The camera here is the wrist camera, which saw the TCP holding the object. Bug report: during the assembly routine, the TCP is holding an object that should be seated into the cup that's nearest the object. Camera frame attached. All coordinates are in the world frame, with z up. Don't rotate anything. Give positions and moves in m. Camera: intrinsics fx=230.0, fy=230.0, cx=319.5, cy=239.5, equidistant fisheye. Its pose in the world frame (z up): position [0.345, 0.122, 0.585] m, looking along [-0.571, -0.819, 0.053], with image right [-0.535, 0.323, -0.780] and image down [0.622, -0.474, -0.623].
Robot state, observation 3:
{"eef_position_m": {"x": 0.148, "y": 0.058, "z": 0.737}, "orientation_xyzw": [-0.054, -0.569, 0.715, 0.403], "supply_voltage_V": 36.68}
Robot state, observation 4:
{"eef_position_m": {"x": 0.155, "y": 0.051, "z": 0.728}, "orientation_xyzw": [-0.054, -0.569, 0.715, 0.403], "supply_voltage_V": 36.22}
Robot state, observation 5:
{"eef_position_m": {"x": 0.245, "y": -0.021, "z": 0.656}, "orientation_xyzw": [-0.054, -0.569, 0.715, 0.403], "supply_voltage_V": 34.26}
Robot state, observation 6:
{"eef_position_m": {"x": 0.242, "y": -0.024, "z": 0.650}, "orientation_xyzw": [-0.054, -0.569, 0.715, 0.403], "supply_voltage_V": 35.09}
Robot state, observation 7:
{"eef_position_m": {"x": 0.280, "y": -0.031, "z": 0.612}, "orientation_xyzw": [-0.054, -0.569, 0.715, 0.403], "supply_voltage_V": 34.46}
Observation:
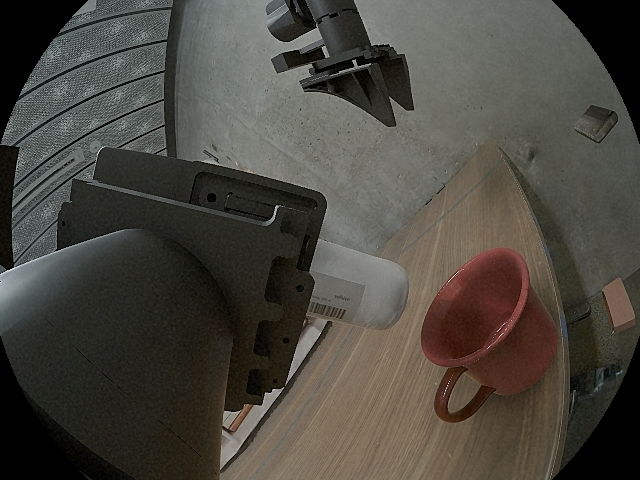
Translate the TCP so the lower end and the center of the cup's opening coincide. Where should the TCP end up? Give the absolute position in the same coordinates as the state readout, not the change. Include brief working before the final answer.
Now at {"x": 0.280, "y": -0.031, "z": 0.612}
Move by {"x": -0.011, "y": 0.034, "z": -0.036}
x: 0.280 - 0.011 = 0.269
y: -0.031 + 0.034 = 0.003
z: 0.612 - 0.036 = 0.576
=> {"x": 0.269, "y": 0.003, "z": 0.576}

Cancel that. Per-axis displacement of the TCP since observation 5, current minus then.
{"x": 0.035, "y": -0.010, "z": -0.044}
